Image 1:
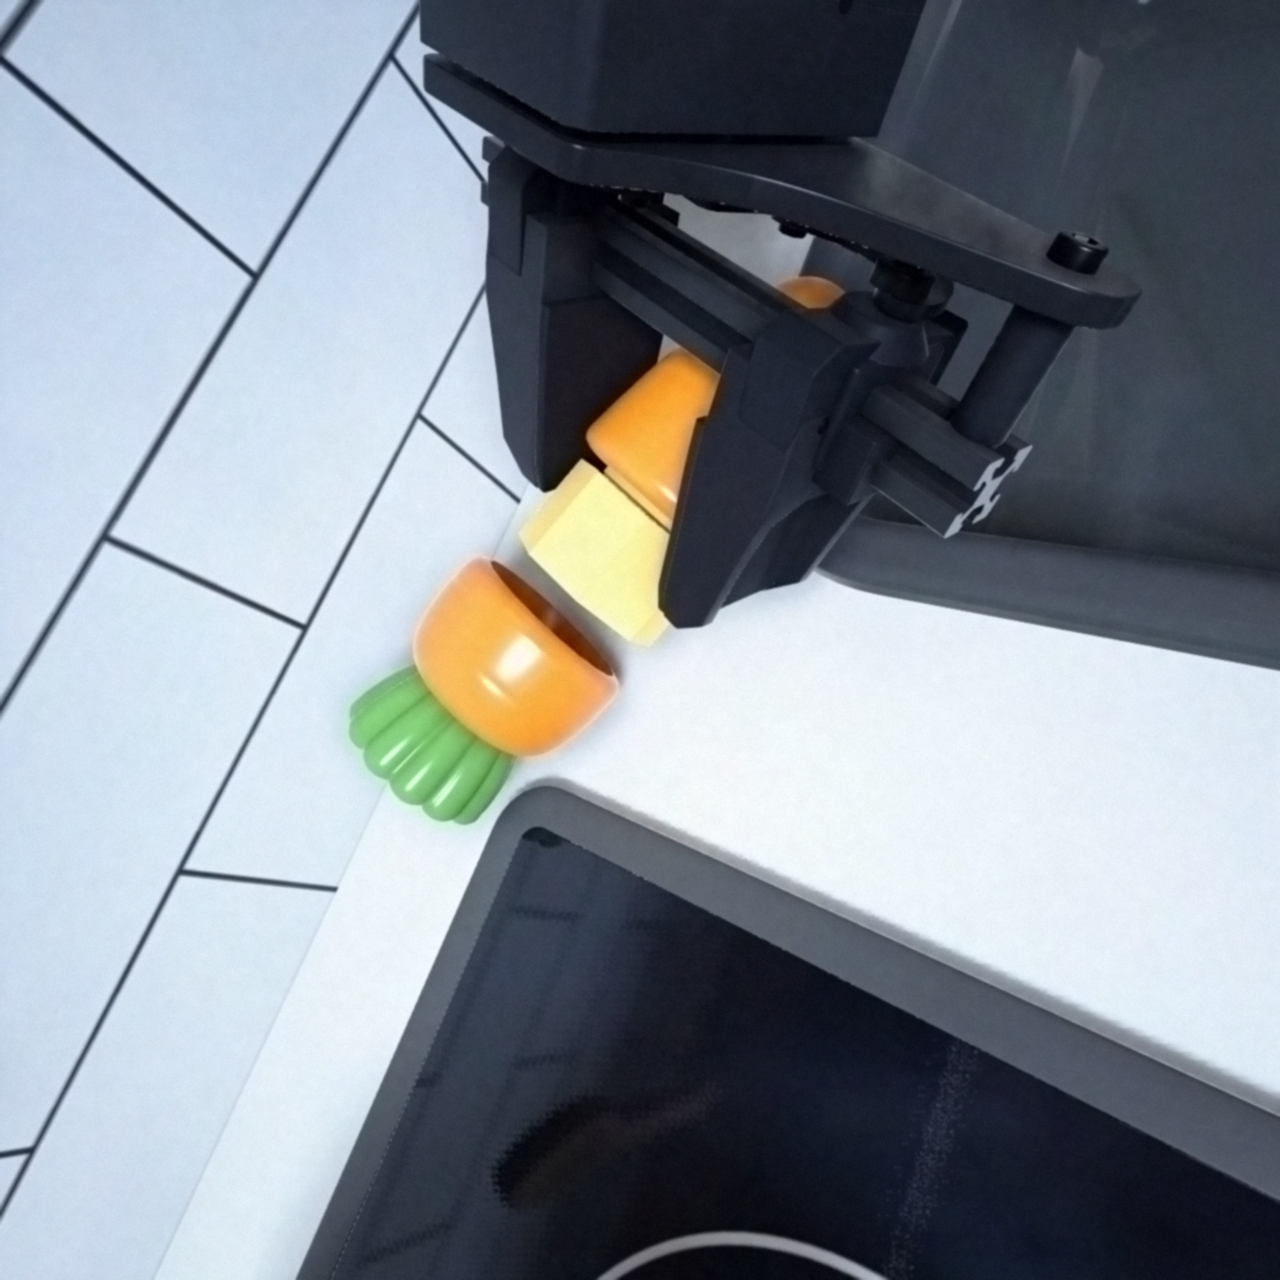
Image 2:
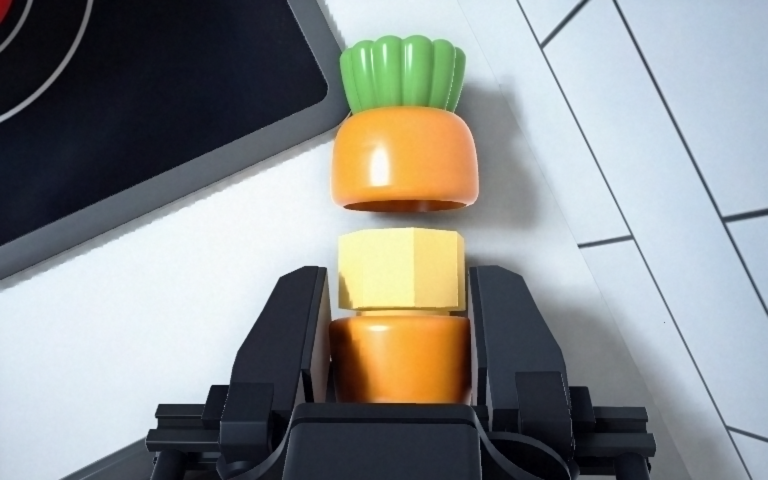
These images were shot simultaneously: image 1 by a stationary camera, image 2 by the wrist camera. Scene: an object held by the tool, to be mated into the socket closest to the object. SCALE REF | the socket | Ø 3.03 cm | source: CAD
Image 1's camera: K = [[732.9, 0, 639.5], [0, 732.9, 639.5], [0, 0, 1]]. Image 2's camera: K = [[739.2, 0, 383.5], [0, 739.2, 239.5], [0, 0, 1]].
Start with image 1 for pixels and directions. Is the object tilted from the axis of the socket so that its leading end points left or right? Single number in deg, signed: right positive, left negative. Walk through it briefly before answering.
Leading end at (584, 590)
20 mm back along its center line: (657, 508)
If it were straight, that would be at (660, 511)
The difference has a component of 4.9 px left
At about 5.56 px/mm, that's 4.9 / 5.56 = 0.9 mm
Its rear end leans asin(0.9 / 20) = 3° that way, so its leading end points right
Answer: 3
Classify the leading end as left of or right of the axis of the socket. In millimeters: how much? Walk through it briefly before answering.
Leading end at (584, 590), socket at (553, 618)
Gap along the axis ≈ 7.8 mm
Pushed straight in, it lands at (555, 621)
Its miss has a component of 3.1 px right
Scale that way ≈ 5.45 px/mm
Offset = 3.1 / 5.45 = 0.6 mm
Answer: Right, 0.6 mm
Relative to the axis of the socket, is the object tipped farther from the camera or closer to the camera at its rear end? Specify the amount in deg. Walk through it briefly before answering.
If it were straight, the object would be seen about 86° from end-on
It's seen about 82° from end-on
Its rear end leans 86 - 82 = 4° closer to the camera, so its leading end points farther from the camera
Answer: Closer, 4 deg
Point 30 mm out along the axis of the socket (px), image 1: (666, 500)
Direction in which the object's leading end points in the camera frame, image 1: [-0.66, 0.74, 0.14]
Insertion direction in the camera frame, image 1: [-0.69, 0.72, 0.06]
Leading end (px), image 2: (402, 237)
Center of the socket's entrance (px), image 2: (404, 206)
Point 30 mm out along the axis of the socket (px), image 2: (406, 327)
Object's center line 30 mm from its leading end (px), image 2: (402, 359)
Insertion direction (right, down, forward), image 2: [-0.01, -1.00, 0.05]
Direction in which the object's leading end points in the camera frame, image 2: [0.00, -0.99, 0.14]
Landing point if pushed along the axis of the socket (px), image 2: (401, 206)
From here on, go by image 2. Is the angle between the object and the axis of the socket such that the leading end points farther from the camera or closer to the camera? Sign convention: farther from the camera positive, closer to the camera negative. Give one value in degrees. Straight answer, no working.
5
